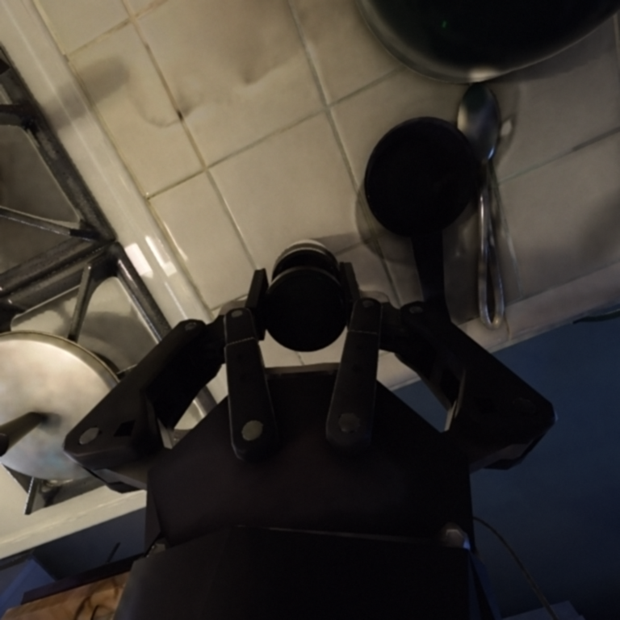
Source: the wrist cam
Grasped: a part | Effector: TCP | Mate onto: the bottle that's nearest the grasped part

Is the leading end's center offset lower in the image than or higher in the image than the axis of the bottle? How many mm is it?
Lower, 10.4 mm
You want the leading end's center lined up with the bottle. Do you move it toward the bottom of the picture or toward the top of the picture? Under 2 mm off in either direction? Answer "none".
Up
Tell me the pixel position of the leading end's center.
[305, 305]
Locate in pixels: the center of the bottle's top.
[306, 284]
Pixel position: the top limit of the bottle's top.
[306, 248]
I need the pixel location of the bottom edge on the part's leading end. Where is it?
[305, 342]
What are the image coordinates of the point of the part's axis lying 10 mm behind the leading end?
[305, 311]
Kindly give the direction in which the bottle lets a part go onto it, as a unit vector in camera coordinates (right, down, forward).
[0.00, -0.27, 0.96]
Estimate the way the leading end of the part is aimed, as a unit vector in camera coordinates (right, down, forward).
[0.00, -0.31, 0.95]
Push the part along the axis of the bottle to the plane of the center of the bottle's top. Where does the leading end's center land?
[305, 302]
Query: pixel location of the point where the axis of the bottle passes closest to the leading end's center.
[306, 286]
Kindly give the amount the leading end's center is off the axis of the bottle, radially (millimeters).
10.4 mm
